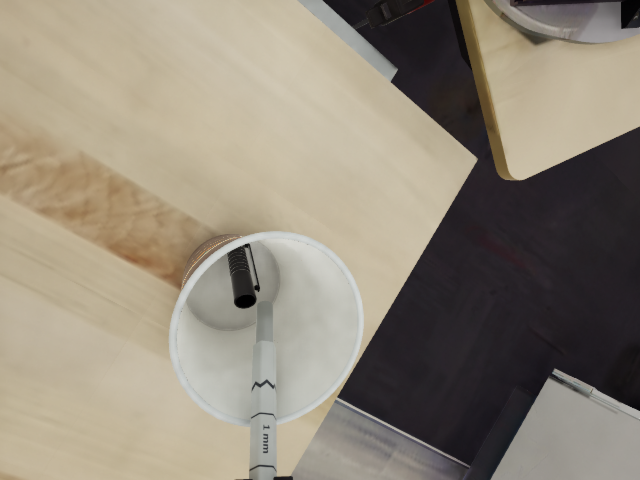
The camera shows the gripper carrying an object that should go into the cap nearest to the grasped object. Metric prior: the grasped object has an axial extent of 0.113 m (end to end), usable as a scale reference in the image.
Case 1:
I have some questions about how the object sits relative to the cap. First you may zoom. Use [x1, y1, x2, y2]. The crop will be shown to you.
[230, 250, 330, 350]
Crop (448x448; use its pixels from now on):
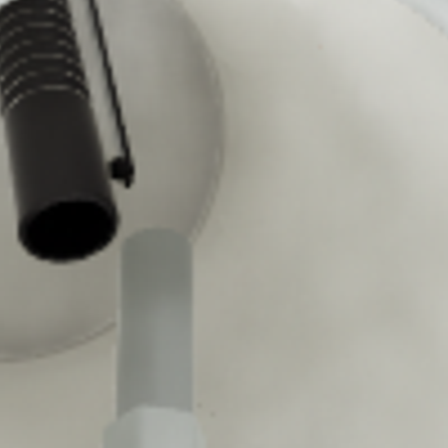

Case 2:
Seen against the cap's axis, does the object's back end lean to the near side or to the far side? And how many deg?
near side, 1 deg

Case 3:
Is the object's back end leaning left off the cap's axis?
yes

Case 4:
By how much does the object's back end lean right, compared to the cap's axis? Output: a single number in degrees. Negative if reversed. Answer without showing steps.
-10

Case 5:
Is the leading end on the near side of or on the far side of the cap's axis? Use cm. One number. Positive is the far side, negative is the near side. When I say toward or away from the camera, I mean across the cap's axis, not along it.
0.06

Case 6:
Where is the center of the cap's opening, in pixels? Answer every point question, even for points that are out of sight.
(69, 229)

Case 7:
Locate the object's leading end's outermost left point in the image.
(119, 256)

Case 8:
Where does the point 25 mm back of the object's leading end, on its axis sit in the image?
(154, 423)

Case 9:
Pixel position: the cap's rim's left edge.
(26, 239)

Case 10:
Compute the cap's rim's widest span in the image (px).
86 px

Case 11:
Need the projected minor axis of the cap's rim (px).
57 px

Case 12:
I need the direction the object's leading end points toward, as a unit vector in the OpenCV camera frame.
[-0.08, -0.65, 0.76]

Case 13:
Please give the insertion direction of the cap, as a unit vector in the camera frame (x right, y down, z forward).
[-0.26, -0.64, 0.72]

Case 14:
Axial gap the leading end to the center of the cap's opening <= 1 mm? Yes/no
no

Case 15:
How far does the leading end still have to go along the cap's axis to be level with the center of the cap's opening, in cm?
0.62 cm

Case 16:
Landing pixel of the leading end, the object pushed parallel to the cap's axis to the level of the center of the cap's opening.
(147, 215)
